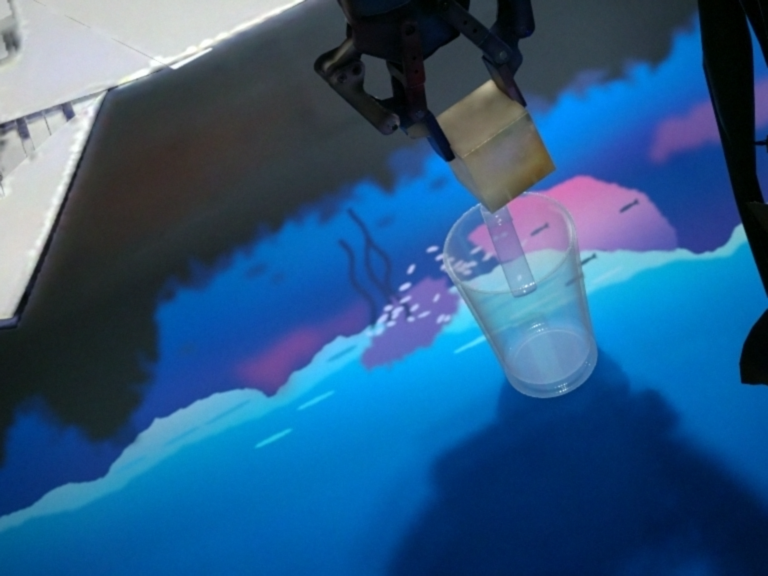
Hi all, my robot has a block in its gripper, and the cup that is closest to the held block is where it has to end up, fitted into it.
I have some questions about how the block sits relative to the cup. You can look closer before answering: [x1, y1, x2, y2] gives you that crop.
[390, 110, 690, 410]
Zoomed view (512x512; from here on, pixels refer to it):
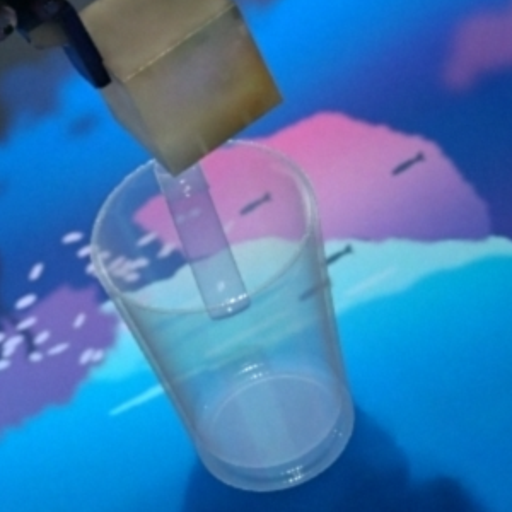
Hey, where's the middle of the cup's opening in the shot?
(201, 223)
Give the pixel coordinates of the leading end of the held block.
(198, 110)
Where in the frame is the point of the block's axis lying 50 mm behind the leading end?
(148, 13)
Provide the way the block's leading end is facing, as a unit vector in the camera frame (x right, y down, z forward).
[0.40, 0.67, 0.62]
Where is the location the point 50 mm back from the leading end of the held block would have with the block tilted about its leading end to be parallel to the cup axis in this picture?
(165, 15)
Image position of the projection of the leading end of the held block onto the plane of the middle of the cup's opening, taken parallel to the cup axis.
(238, 225)
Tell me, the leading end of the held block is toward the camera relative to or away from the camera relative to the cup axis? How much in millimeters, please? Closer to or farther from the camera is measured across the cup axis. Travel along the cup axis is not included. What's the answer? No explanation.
toward, 7.5 mm
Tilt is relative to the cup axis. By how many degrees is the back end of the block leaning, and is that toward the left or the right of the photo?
6°, toward the left.
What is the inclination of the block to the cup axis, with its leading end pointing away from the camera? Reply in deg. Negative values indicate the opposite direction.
-5
